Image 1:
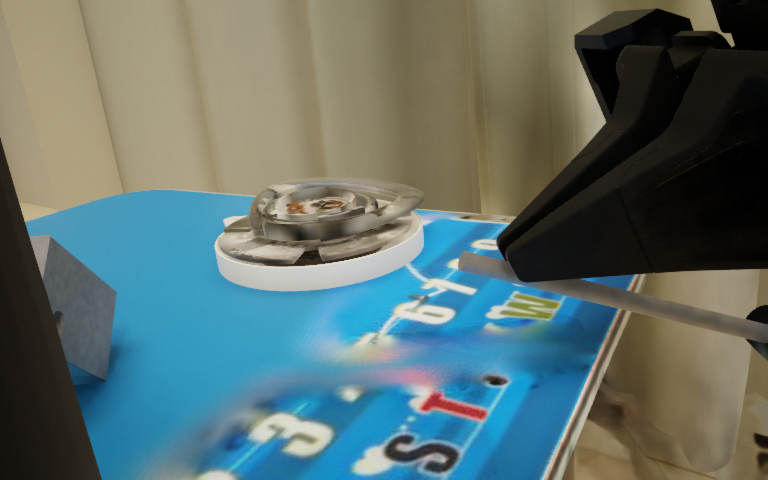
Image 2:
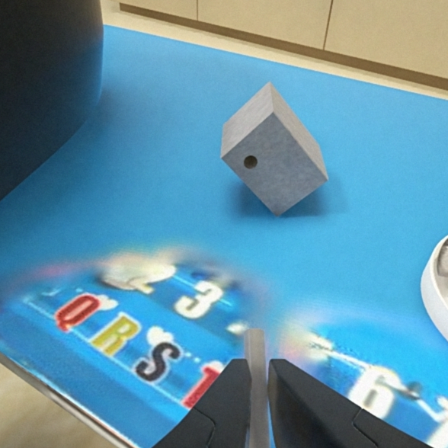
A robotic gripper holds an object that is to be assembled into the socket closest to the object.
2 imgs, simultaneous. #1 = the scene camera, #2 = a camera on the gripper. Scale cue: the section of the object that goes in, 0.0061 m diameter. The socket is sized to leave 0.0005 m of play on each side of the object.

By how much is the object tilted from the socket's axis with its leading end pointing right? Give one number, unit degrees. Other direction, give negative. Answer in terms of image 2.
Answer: -1
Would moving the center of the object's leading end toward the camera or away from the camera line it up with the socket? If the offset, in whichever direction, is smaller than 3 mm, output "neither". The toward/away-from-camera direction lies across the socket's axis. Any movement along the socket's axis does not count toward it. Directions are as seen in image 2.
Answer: Away
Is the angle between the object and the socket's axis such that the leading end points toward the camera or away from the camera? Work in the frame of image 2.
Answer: Toward
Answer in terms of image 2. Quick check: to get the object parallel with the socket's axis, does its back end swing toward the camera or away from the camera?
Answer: Toward
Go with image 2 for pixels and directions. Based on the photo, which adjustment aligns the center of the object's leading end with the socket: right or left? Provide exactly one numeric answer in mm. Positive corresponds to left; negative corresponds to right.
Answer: 0
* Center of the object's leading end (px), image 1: [461, 260]
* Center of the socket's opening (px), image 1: [58, 322]
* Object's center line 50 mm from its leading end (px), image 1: [612, 296]
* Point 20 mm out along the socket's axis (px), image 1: [125, 316]
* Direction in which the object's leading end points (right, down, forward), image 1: [-0.96, -0.23, -0.17]
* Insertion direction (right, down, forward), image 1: [-1.00, 0.09, -0.01]
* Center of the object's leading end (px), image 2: [254, 331]
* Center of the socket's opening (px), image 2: [250, 162]
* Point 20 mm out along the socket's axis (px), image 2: [250, 182]
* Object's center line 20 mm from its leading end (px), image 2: [257, 400]
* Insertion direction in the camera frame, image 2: [0.04, -0.73, 0.69]
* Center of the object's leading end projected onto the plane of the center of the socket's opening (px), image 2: [249, 146]
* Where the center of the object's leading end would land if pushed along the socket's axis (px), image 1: [49, 298]
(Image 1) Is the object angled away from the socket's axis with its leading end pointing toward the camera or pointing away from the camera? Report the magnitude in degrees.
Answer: Toward, 11 degrees
